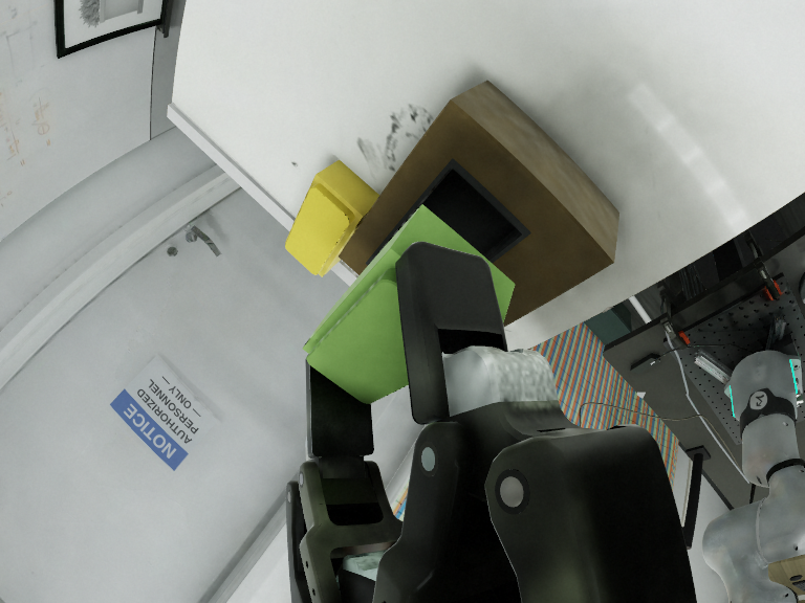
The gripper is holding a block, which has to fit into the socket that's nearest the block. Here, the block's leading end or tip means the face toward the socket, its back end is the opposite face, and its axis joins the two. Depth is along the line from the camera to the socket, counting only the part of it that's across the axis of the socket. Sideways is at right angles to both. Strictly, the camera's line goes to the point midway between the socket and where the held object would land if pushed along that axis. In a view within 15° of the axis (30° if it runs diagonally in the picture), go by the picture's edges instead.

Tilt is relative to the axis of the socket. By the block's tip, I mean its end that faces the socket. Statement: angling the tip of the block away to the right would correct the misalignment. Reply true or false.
true

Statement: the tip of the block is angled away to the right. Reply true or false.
false

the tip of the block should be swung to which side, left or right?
right

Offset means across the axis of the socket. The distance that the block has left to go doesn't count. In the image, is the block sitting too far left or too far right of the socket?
Right

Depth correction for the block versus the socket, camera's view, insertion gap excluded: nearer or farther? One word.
farther

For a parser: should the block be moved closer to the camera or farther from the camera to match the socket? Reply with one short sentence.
It should be moved farther from the camera.

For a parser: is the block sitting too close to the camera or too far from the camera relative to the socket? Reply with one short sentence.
It is too close to the camera.
